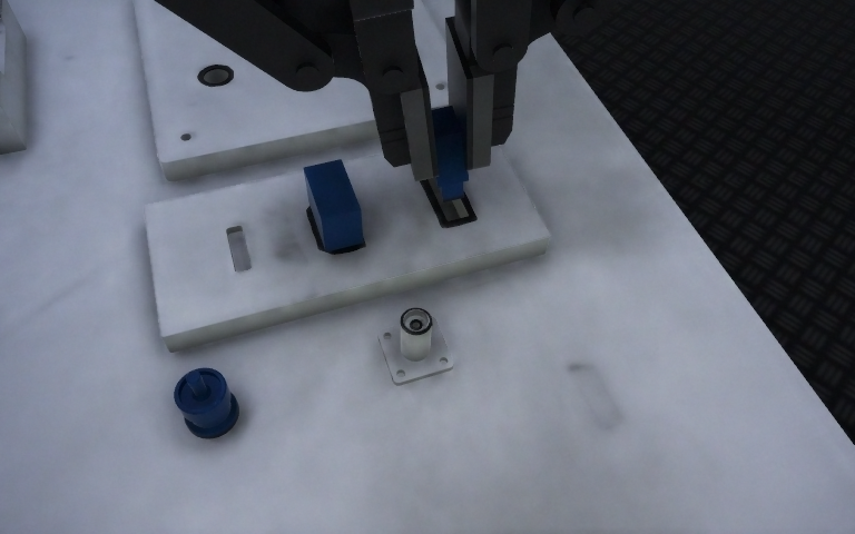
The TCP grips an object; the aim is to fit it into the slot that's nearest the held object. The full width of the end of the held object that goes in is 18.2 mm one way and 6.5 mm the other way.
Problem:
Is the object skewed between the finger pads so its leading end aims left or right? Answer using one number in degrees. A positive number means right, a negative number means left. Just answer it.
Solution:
0
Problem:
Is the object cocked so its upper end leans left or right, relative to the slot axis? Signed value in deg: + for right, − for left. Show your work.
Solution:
Leading end at (446, 176)
20 mm back along its center line: (443, 135)
If it were straight, that would be at (449, 127)
The difference has a component of 6.1 px left
At about 3.54 px/mm, that's 6.1 / 3.54 = 1.7 mm
Its upper end leans asin(1.7 / 20) = 5° that way, so its leading end points right
Answer: -5
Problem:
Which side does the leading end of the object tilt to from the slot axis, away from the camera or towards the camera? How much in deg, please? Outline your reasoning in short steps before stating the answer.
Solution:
If it were straight, the object would be seen about 44° from end-on
It's seen about 35° from end-on
Its upper end leans 44 - 35 = 9° towards the camera, so its leading end points away from the camera
Answer: 9° away
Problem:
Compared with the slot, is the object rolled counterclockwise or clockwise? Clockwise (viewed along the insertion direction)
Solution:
clockwise
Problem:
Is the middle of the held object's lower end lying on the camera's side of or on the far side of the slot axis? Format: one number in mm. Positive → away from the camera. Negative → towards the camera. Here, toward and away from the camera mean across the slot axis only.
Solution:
1.0
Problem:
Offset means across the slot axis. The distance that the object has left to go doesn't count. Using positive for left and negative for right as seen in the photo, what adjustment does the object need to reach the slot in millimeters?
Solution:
-1.1 mm
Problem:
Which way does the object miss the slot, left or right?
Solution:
left
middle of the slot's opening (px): (448, 196)
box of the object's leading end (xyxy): [428, 151, 463, 202]
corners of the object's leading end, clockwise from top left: (428, 155), (448, 151), (463, 197), (443, 202)
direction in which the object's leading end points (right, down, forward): [0.07, 0.47, 0.88]
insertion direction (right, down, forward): [-0.03, 0.59, 0.81]
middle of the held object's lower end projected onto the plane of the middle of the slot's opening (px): (444, 193)
